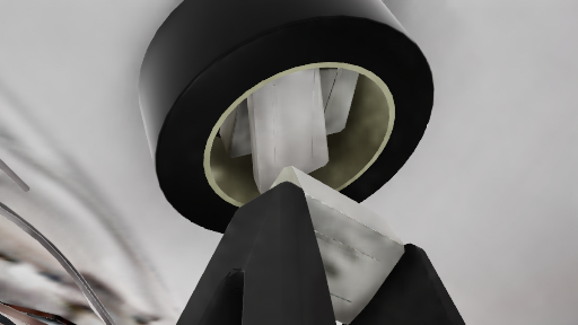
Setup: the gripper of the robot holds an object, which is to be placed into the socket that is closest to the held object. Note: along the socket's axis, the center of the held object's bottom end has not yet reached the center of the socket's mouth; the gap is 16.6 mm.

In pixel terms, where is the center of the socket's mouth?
(302,145)

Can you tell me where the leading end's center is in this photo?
(314,235)

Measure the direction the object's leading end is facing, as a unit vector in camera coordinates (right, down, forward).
[-0.25, -0.52, 0.82]

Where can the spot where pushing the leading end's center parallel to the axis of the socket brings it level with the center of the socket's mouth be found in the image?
(286,171)

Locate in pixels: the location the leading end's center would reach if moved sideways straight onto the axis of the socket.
(334,209)

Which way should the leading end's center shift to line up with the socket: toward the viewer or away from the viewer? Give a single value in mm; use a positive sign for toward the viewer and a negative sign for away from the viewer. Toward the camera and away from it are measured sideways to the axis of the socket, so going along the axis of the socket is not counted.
5

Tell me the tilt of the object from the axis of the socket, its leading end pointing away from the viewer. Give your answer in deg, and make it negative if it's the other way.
15

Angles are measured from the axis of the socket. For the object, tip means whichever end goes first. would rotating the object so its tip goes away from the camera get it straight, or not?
no

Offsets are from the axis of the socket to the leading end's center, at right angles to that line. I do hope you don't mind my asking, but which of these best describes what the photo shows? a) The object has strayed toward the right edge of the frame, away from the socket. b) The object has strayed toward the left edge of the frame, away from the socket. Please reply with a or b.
b

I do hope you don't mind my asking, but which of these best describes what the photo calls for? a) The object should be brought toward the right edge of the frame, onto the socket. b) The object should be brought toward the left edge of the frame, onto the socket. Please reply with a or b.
a
